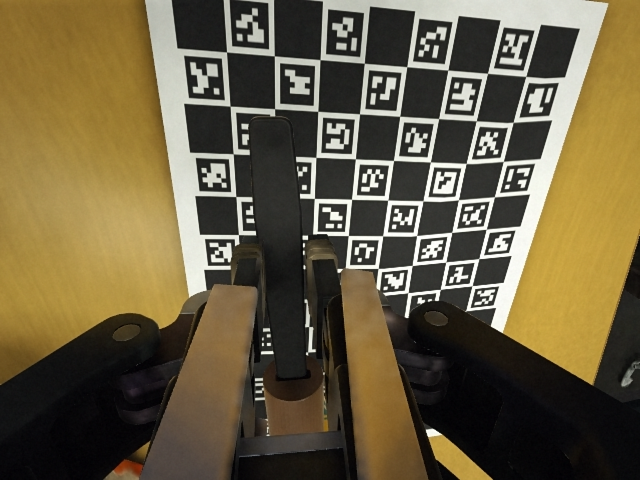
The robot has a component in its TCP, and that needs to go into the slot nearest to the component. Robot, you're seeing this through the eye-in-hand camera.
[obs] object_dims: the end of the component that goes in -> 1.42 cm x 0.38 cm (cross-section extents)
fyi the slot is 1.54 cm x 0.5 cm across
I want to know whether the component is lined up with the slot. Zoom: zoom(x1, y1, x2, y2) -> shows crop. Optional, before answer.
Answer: zoom(230, 290, 360, 420)
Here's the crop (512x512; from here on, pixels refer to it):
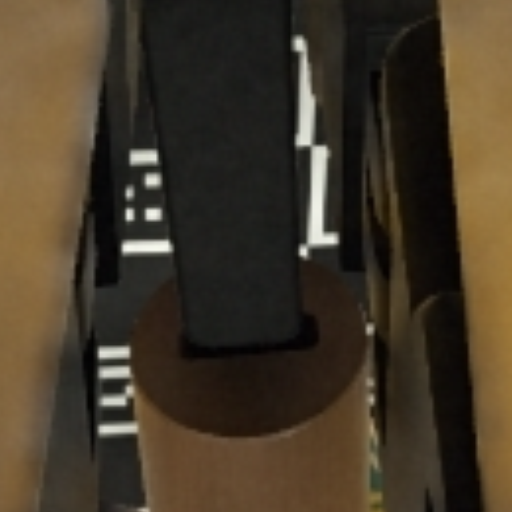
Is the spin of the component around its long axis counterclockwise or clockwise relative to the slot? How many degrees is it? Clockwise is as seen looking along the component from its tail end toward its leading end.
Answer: 0°
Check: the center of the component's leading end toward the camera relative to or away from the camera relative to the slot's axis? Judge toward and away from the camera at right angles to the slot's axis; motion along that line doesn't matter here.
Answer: Toward
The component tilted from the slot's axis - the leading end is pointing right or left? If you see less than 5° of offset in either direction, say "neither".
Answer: neither
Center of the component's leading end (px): [245, 336]
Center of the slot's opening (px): [248, 336]
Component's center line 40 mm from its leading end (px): [220, 32]
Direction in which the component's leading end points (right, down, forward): [0.02, 0.89, 0.46]
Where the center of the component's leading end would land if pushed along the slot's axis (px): [246, 356]
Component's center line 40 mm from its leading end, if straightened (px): [224, 34]
